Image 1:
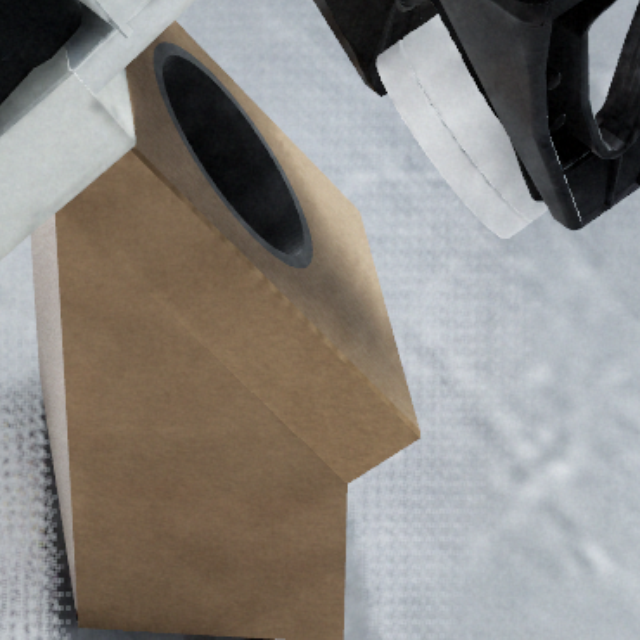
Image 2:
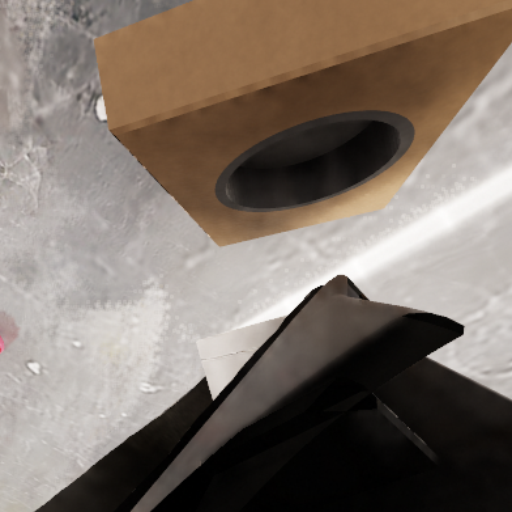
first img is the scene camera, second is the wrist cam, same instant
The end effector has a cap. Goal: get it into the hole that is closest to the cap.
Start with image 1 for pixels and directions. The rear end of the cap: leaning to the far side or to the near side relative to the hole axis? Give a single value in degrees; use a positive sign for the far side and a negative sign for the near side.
5
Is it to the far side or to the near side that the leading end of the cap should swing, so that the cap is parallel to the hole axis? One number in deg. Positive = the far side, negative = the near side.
5
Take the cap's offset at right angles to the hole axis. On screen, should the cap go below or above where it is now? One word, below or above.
above
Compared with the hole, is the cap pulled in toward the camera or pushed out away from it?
Pulled in
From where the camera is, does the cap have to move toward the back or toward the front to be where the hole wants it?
back
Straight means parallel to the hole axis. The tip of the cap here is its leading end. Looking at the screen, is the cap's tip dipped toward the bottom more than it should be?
Yes
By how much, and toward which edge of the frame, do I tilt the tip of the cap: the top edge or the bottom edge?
2° toward the top edge
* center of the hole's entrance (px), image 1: (233, 154)
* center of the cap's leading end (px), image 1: (441, 148)
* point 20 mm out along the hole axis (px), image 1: (347, 78)
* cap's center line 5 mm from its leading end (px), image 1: (471, 127)
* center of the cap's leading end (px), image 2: (261, 323)
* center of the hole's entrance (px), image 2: (308, 174)
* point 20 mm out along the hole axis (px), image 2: (326, 271)
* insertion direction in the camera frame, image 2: [-0.18, -0.98, 0.04]
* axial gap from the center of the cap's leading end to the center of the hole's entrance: 27.5 mm
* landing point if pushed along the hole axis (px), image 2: (240, 205)
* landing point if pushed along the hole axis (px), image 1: (281, 253)
